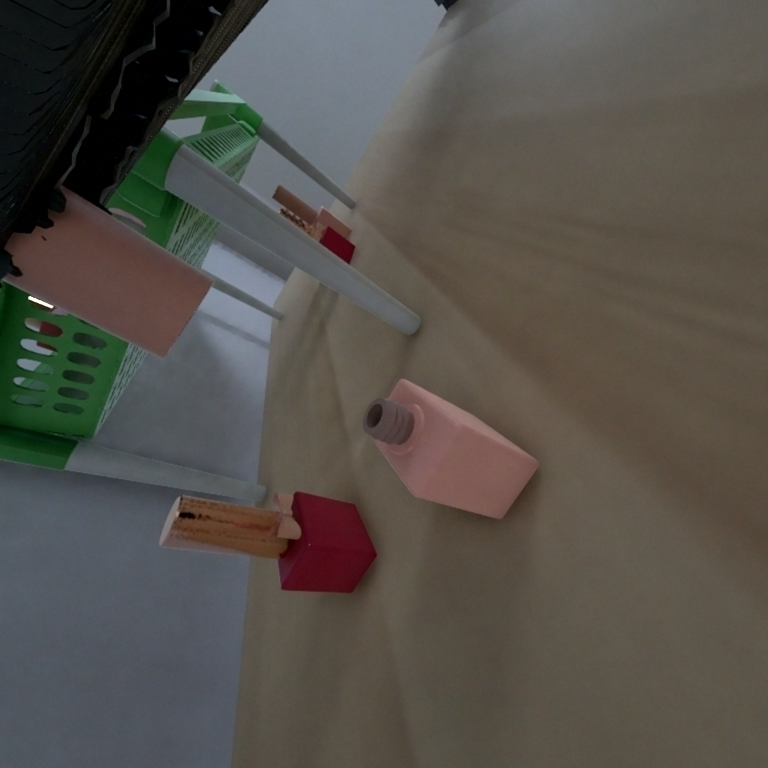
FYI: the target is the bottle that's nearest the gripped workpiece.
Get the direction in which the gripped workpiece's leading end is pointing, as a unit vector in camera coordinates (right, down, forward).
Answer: [0.71, 0.47, 0.52]

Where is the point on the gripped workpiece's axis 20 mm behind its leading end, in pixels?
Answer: [54, 243]

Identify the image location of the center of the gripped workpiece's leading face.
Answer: [189, 319]

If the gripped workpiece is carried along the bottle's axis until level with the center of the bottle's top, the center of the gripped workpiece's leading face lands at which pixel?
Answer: [379, 404]

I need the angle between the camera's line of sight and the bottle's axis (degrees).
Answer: 58°

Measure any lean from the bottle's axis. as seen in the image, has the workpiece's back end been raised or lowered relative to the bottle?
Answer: it's been raised.

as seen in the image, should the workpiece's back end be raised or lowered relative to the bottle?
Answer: it should be lowered.

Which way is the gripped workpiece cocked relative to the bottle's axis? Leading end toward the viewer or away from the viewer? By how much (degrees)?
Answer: away, 1°

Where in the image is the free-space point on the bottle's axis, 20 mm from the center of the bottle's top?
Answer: [305, 387]

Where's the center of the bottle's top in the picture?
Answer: [374, 415]
